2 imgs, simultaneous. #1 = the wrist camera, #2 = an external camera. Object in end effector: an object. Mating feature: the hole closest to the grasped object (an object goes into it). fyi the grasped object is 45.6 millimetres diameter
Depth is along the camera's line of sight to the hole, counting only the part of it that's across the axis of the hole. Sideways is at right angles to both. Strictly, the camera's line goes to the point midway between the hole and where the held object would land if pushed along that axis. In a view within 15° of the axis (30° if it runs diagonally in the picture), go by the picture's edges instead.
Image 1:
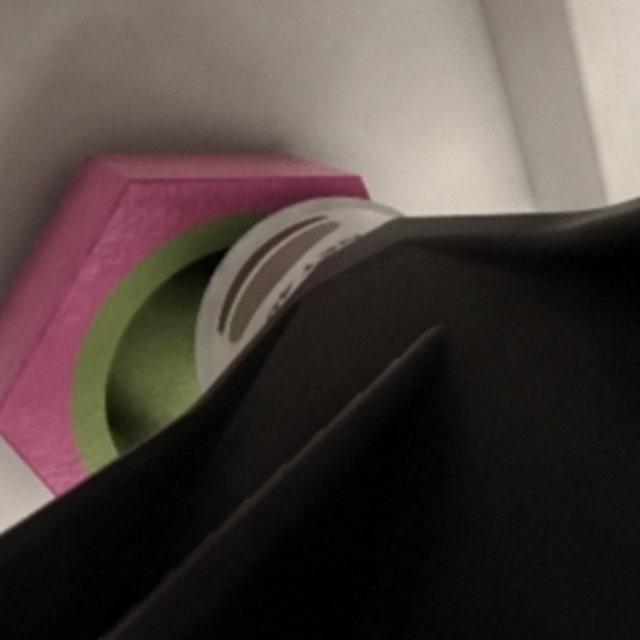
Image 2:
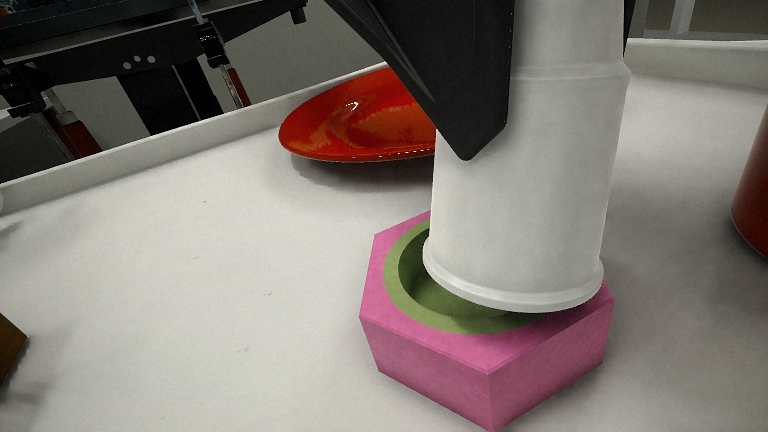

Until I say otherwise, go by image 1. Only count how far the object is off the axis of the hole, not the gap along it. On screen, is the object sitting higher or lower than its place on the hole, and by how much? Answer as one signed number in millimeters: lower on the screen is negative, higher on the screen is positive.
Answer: +14.3 mm

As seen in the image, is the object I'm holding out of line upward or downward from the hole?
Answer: upward

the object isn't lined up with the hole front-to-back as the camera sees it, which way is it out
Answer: back, away from the camera

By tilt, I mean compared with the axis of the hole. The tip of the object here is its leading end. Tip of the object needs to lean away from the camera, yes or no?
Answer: No

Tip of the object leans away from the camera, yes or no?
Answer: Yes
